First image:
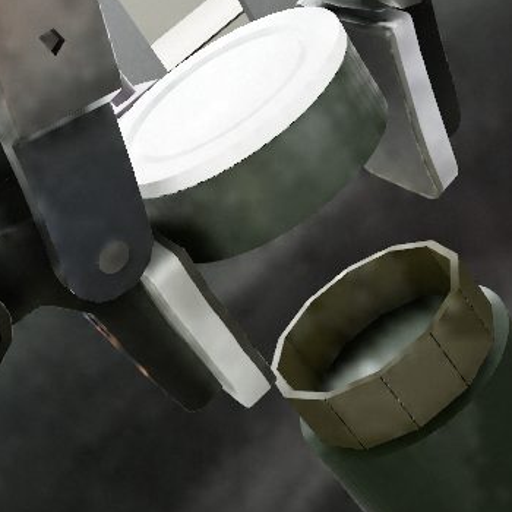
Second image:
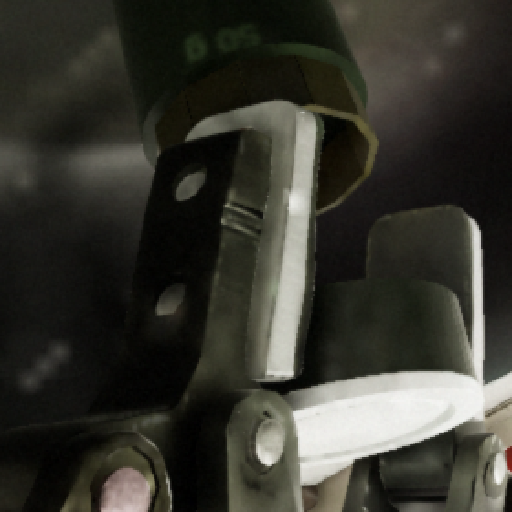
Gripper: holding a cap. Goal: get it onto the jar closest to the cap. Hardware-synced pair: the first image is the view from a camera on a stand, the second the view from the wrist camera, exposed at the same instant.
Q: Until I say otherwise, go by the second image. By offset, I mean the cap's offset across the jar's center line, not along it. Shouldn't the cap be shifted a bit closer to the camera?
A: Yes

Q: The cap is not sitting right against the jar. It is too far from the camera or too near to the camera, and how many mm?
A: Too far from the camera, by 2 mm.

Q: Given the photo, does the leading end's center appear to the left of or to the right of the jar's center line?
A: Right

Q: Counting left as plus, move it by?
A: 1 mm

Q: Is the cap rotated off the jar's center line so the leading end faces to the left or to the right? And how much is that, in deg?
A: Right, 7 degrees

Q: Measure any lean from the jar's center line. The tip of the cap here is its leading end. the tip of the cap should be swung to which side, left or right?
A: left

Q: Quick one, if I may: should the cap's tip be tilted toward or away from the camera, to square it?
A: Away

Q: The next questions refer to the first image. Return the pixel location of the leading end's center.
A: (269, 167)

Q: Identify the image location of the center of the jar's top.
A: (361, 314)

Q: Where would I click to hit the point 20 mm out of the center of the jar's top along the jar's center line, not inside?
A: (290, 222)

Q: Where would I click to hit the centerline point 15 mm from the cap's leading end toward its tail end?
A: (213, 89)

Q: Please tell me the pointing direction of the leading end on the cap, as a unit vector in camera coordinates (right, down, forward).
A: [0.52, 0.72, 0.47]

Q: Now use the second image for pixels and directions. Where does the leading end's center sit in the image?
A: (331, 335)

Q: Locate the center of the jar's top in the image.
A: (277, 177)

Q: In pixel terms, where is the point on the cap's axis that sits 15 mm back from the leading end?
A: (349, 435)

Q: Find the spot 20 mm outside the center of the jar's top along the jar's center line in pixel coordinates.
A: (309, 279)

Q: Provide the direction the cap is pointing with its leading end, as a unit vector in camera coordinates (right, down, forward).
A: [-0.23, -0.82, 0.52]

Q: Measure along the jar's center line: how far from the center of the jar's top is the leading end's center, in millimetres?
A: 29 mm

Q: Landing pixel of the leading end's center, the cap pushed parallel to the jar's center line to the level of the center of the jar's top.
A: (283, 183)

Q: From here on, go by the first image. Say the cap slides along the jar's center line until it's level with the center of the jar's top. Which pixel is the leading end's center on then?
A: (373, 304)

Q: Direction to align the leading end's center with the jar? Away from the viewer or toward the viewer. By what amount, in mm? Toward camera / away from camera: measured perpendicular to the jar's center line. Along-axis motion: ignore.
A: 0 mm
